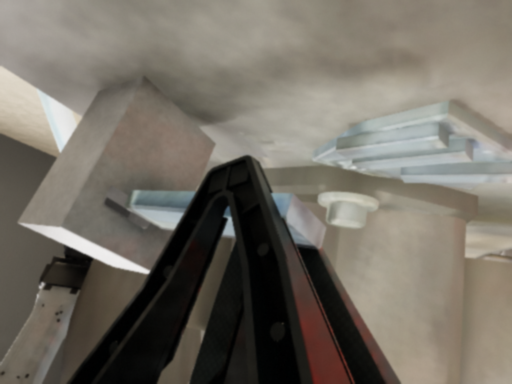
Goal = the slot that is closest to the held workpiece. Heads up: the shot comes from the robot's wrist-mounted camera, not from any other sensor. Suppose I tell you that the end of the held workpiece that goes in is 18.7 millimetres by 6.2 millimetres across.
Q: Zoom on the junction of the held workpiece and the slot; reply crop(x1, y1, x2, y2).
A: crop(80, 140, 200, 260)
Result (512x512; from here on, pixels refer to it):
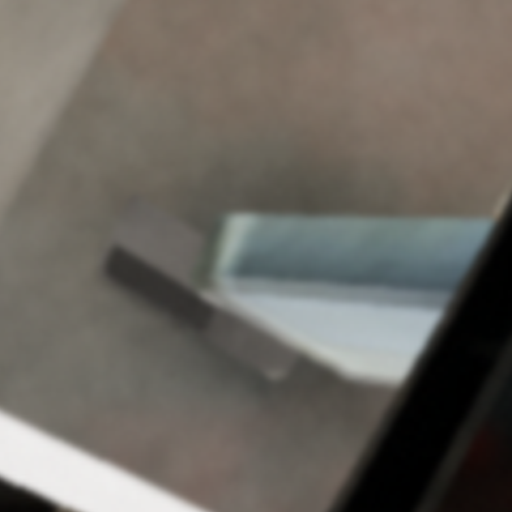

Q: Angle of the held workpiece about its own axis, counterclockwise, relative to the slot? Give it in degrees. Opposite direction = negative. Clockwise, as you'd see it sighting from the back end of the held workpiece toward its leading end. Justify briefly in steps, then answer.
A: Across its leading end, its midline runs from (275, 336) to (306, 268)
Matched to the slot, that would run from (274, 336) to (307, 269)
So it's rolled about 2° counterclockwise
Final answer: 2

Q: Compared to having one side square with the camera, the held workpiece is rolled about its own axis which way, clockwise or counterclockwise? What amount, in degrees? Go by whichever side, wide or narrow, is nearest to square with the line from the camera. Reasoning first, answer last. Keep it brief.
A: Across its leading end, its midline runs from (275, 336) to (306, 268)
Square to the camera, that would run from (287, 340) to (295, 264)
So it's rolled about 22° clockwise
Final answer: clockwise, 22°

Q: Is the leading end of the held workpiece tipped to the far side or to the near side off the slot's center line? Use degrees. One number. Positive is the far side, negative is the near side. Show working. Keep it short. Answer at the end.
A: Leading end at (291, 302)
10 mm back along its center line: (370, 309)
If it were straight, that would be at (369, 305)
The difference has a component of 1.2 px to the far side
At about 10.57 px/mm, that's 1.2 / 10.57 = 0.1 mm
Its back end leans asin(0.1 / 10) = 1° that way, so its leading end points to the near side
Final answer: -1

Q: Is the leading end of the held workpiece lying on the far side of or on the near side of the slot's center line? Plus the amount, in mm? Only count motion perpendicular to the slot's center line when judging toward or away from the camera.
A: far side, 4.8 mm

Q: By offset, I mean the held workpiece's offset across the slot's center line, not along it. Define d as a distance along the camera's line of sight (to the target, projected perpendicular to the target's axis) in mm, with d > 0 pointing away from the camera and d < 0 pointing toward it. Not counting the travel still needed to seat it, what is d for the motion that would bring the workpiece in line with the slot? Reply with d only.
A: -4.8
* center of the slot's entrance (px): (211, 292)
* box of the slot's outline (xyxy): [90, 192, 318, 385]
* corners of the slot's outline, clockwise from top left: (133, 192), (318, 310), (283, 385), (90, 272)

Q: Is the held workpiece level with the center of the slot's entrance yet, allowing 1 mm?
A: no
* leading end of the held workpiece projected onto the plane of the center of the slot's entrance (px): (262, 301)
